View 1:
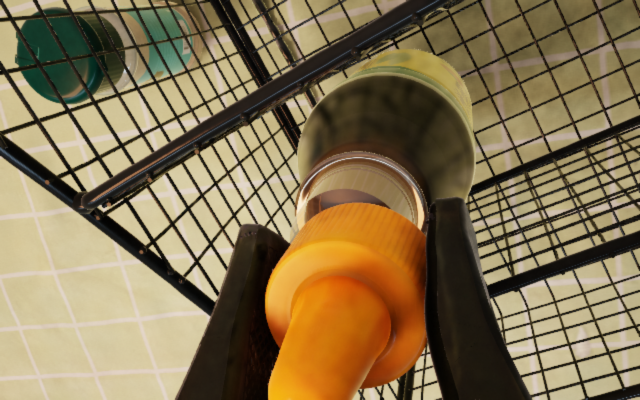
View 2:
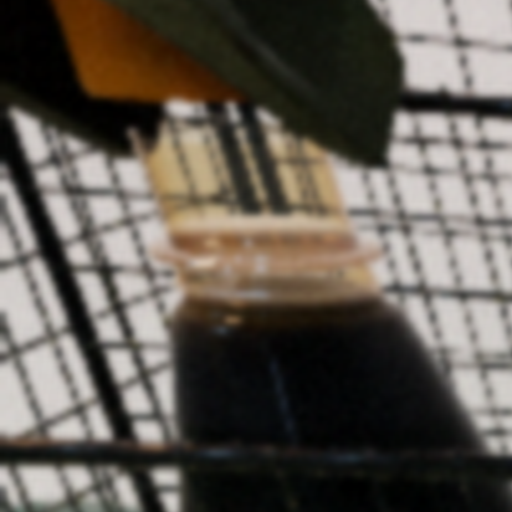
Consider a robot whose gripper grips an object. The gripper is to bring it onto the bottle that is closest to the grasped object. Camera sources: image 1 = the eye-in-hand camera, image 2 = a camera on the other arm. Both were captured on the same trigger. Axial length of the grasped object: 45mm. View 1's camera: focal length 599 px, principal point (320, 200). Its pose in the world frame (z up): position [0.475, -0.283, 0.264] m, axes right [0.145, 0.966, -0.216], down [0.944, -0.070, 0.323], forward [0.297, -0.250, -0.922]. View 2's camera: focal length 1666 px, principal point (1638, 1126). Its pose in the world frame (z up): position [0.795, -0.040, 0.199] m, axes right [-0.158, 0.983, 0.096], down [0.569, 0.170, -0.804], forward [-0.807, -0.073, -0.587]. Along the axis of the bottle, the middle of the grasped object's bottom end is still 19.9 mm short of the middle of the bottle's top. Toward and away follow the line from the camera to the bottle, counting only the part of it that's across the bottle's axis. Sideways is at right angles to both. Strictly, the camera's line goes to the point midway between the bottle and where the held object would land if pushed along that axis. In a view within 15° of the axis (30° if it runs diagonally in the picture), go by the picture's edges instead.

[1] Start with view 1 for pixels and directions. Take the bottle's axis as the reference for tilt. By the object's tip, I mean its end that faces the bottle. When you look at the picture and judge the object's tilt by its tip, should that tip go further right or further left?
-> The tip should go further left.

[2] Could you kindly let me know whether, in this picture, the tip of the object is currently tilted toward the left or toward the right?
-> The tip is tilted toward the right.
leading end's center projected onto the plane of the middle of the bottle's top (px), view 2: (263, 235)
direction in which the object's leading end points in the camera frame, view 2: [-0.05, 0.82, 0.57]
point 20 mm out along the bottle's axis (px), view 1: (342, 257)
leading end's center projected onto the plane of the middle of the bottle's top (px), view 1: (376, 237)
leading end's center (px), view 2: (214, 93)

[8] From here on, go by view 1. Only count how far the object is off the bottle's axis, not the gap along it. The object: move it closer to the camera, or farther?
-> Closer
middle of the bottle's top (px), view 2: (262, 229)
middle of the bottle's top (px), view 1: (357, 221)
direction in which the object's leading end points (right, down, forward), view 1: [0.27, -0.31, 0.91]
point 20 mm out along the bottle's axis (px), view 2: (213, 88)
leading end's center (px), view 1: (363, 274)
